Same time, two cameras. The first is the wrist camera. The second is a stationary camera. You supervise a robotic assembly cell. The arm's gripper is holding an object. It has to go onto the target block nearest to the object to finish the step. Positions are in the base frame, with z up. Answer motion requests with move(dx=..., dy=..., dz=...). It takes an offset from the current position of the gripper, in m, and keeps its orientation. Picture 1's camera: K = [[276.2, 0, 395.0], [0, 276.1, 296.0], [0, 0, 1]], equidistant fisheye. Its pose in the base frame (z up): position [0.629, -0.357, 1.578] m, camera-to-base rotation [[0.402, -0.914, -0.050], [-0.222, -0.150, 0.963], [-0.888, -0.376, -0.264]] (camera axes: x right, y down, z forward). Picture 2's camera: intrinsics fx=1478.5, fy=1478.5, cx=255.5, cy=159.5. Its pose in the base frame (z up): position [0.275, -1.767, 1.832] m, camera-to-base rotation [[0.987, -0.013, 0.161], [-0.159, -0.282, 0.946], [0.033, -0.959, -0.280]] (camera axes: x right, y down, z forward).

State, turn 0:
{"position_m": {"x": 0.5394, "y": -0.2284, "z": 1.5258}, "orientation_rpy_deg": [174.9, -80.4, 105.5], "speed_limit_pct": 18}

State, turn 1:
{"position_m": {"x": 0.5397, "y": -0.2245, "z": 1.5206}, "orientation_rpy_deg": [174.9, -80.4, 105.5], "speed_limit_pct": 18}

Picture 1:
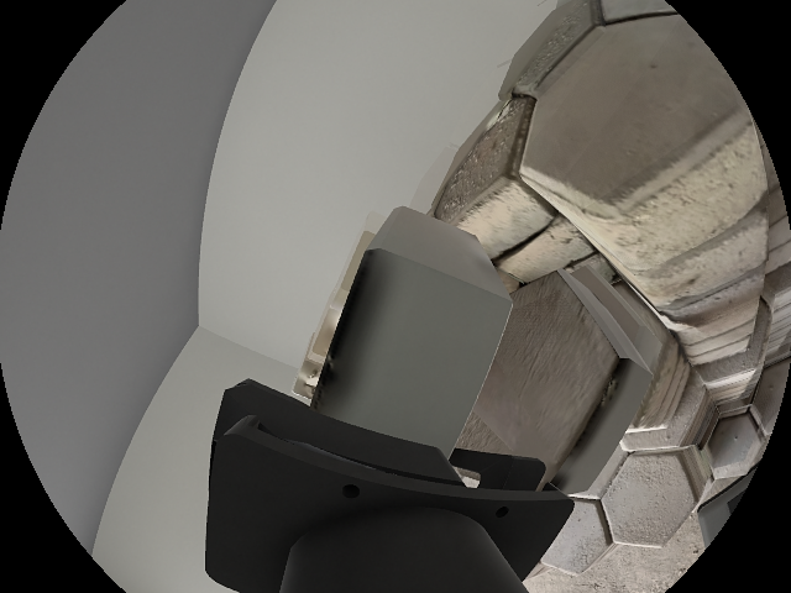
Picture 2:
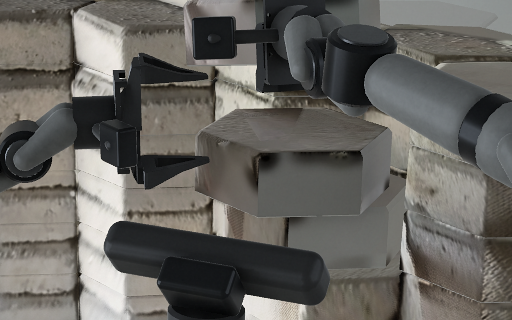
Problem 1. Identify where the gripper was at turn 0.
{"x": 0.5394, "y": -0.2284, "z": 1.5258}

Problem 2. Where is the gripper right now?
{"x": 0.5397, "y": -0.2245, "z": 1.5206}
